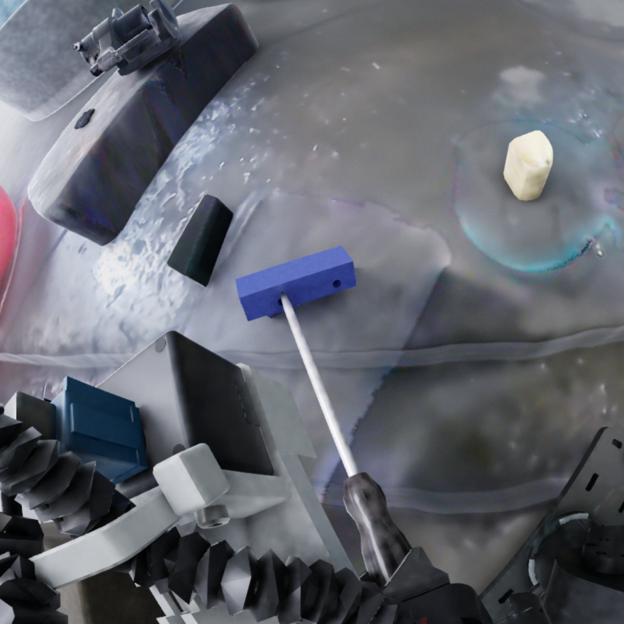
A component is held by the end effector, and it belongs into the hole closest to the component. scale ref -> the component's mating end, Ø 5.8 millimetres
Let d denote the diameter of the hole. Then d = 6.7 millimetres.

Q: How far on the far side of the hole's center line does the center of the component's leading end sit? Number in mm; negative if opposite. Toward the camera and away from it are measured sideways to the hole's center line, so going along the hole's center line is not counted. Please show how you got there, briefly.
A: Leading end at (282, 291), hole at (282, 301)
Gap along the axis ≈ 0.8 mm
Pushed straight in, it lands at (281, 291)
Its miss has a component of 9.9 px towards the camera
Scale that way ≈ 1.15 px/mm
Offset = 9.9 / 1.15 = 8.6 mm
=> -8.6
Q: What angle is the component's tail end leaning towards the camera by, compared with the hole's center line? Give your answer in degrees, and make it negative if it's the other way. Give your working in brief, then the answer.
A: Leading end at (282, 291)
50 mm back along its center line: (302, 343)
If it were straight, that would be at (299, 335)
The difference has a component of 9.2 px away from the camera
At about 1.22 px/mm, that's 9.2 / 1.22 = 7.5 mm
Its tail end leans asin(7.5 / 50) = 9° that way, so its leading end points towards the camera
=> -9
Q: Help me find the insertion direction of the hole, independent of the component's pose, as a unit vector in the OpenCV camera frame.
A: [-0.30, -0.58, 0.75]
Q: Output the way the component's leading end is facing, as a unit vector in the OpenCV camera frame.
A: [-0.33, -0.69, 0.65]
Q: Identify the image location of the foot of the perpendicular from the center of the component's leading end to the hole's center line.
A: (282, 302)
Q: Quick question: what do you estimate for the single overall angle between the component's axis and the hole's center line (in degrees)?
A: 9
